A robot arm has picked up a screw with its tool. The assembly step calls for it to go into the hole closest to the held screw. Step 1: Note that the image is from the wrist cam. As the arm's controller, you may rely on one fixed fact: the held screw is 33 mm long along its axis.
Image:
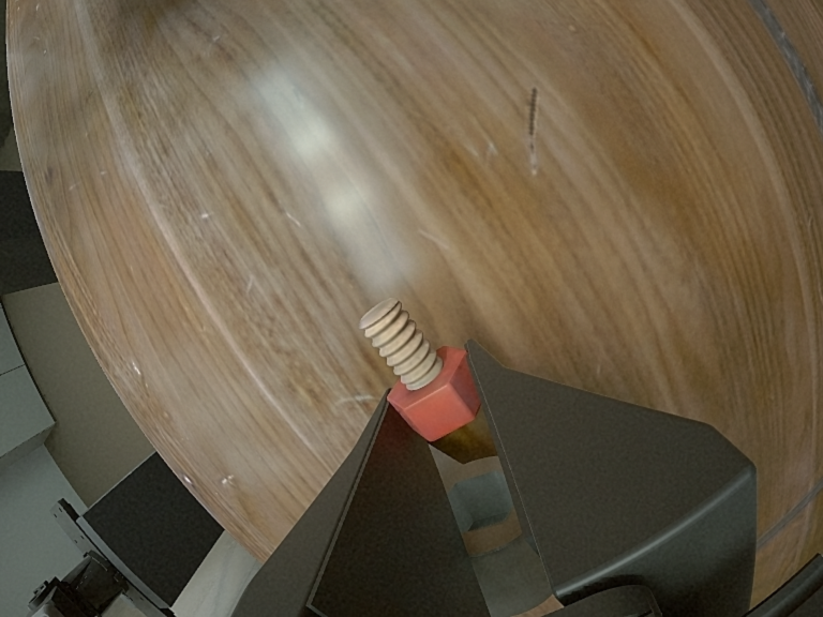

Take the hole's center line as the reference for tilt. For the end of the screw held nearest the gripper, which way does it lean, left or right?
left
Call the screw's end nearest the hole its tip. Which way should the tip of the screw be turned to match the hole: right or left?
Left
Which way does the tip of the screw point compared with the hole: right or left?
Right
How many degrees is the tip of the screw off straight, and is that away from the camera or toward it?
4°, away from the camera
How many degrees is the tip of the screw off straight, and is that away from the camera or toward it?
4°, away from the camera
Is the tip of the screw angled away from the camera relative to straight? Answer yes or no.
yes
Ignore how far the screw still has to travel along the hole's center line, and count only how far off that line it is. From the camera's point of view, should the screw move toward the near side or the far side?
Toward the near side.
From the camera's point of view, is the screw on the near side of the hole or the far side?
The far side.
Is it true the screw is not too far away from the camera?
No
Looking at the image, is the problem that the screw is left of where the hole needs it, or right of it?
It's right of it.
